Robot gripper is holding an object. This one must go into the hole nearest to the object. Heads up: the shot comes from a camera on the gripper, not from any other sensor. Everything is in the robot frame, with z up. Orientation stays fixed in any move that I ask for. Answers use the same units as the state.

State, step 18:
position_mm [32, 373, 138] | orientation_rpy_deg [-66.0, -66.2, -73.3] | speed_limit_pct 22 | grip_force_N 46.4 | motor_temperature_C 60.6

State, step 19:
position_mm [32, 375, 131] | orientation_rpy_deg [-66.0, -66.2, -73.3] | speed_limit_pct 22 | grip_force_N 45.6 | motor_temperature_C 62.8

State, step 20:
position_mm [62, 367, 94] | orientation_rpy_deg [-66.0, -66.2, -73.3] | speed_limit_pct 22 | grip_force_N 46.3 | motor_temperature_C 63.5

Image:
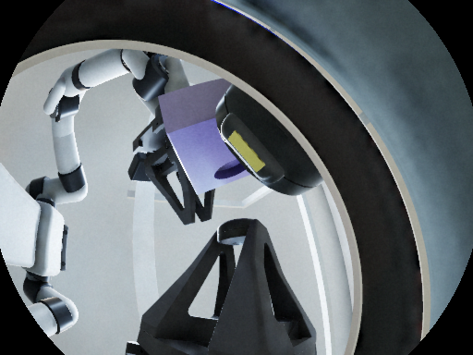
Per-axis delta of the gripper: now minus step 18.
[30, -6, -44]
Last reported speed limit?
22%
